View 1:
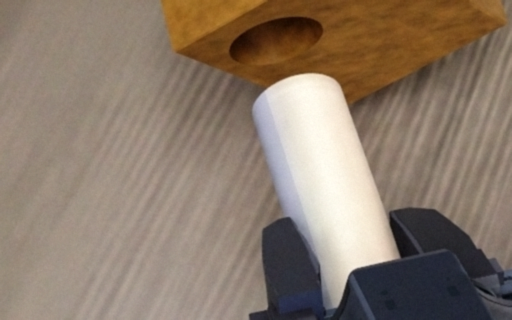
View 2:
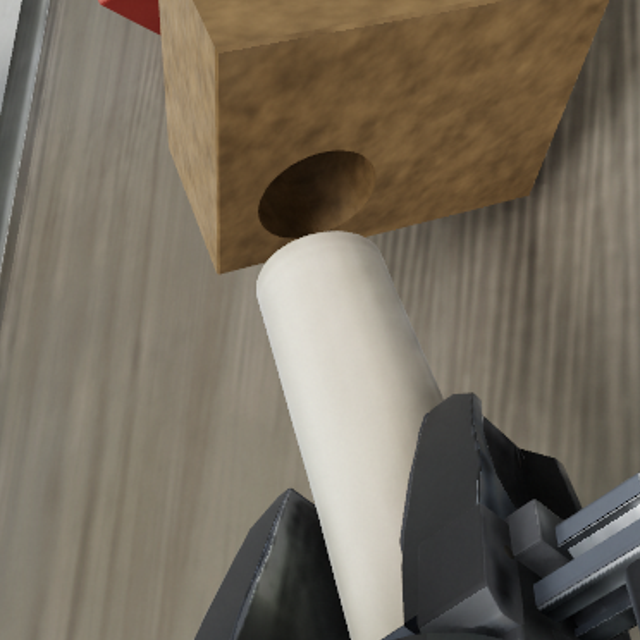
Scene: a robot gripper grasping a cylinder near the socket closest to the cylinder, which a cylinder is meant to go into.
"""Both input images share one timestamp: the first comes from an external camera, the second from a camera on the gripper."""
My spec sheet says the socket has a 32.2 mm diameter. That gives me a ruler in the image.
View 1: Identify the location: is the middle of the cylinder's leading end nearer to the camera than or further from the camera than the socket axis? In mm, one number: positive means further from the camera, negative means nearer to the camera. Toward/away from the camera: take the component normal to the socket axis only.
-13.5

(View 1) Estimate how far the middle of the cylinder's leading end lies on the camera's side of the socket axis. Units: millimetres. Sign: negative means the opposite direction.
13.5

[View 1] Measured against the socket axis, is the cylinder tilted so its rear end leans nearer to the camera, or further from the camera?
Nearer

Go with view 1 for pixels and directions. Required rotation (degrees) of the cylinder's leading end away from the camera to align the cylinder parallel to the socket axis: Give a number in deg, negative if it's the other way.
-9

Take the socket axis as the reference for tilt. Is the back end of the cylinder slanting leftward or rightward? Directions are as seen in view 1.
It slants rightward.
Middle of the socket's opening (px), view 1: (276, 41)
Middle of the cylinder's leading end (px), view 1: (296, 100)
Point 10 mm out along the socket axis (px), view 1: (283, 68)
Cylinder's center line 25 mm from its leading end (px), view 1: (317, 165)
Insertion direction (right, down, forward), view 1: [-0.23, -0.90, 0.37]
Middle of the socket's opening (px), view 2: (318, 196)
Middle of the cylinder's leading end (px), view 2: (319, 276)
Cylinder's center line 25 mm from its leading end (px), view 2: (350, 364)
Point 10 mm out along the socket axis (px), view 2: (332, 225)
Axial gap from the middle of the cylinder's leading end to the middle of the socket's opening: 28.4 mm
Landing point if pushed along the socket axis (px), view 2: (277, 186)
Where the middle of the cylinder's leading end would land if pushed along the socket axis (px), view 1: (275, 23)

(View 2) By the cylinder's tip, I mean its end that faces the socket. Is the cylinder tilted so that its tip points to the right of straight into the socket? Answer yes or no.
yes

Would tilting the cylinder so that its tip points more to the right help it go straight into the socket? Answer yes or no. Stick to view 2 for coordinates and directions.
no

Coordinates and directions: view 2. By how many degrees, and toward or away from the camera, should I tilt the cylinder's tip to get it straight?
9 degrees, toward the camera.
